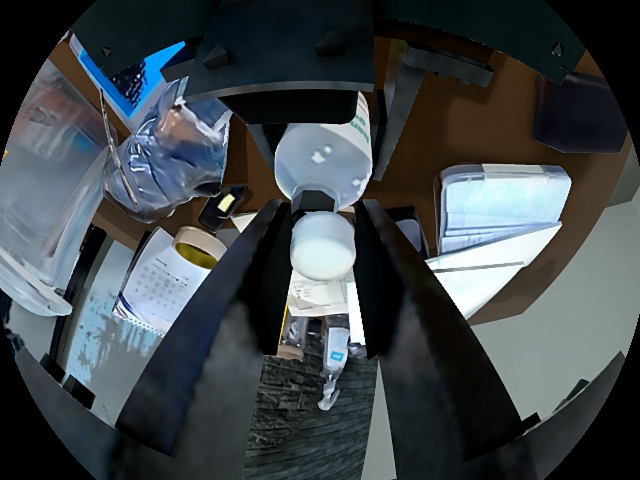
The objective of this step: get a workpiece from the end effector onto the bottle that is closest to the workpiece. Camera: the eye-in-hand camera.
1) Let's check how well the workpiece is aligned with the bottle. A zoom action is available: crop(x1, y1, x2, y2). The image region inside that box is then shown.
crop(260, 170, 380, 290)
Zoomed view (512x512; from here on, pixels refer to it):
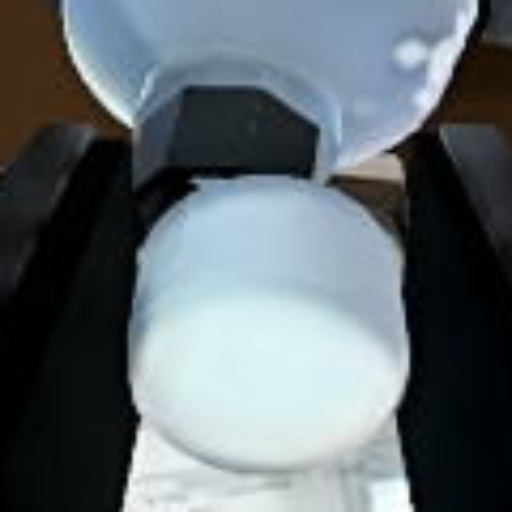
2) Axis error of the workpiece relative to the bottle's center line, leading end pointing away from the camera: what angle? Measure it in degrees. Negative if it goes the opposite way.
17
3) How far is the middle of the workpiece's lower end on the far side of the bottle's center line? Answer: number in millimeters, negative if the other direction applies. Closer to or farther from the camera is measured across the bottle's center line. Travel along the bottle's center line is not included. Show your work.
Leading end at (268, 284), bottle at (218, 230)
Gap along the axis ≈ 4.0 mm
Pushed straight on, it lands at (273, 246)
Its miss has a component of 6.5 px further from the camera
Scale that way ≈ 6.89 px/mm
Offset = 6.5 / 6.89 = 0.9 mm
Answer: 0.9
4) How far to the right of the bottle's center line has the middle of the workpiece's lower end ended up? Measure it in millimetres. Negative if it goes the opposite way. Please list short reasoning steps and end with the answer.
Leading end at (268, 284), bottle at (218, 230)
Gap along the axis ≈ 4.0 mm
Pushed straight on, it lands at (273, 246)
Its miss has a component of 57.4 px to the right
Scale that way ≈ 11.62 px/mm
Offset = 57.4 / 11.62 = 4.9 mm
Answer: 4.9
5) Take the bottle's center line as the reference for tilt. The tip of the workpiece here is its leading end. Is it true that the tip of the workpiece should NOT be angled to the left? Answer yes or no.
yes
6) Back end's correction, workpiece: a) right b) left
b
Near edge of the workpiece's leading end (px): (285, 175)
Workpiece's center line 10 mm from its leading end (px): (266, 367)
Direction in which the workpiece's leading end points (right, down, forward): [0.02, -0.65, 0.76]
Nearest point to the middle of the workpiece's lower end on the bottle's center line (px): (210, 268)
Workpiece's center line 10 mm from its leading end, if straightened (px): (252, 388)
